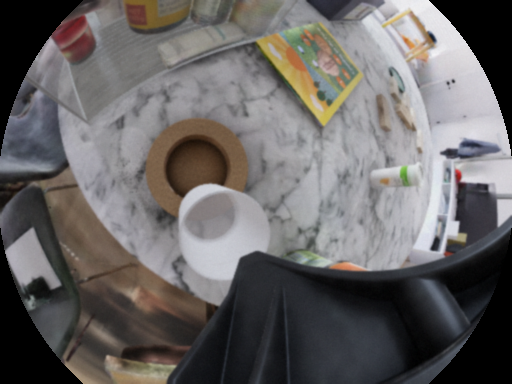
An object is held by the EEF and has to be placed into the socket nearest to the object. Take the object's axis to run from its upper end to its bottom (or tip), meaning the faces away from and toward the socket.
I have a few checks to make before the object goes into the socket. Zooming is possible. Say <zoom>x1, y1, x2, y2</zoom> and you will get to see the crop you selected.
<zoom>100, 70, 360, 330</zoom>
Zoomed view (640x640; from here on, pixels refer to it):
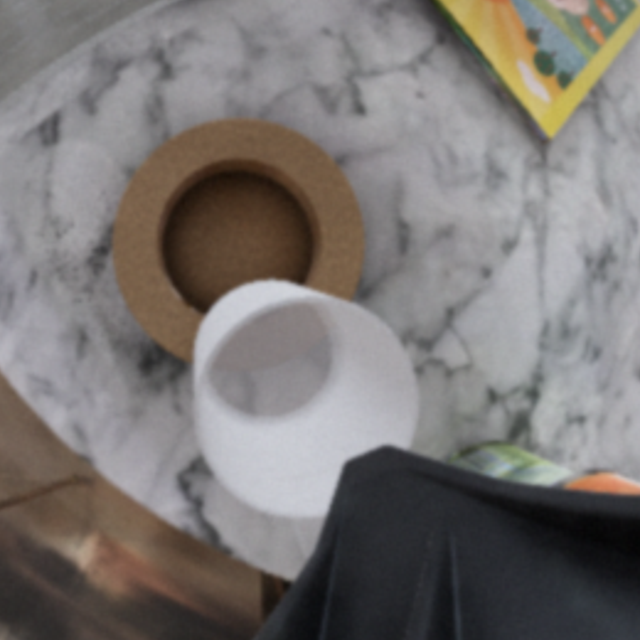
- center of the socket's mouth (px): (239, 239)
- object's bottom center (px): (270, 355)
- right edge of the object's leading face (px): (340, 352)
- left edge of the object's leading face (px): (195, 358)
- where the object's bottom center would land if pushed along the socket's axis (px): (268, 354)
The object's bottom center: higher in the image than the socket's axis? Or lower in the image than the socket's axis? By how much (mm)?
lower, 34 mm
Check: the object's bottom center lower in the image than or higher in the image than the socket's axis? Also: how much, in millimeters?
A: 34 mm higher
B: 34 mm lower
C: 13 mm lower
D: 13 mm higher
B
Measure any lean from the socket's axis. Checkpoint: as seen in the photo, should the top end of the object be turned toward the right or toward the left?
left
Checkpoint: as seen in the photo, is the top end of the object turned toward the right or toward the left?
right
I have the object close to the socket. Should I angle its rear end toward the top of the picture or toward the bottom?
Top
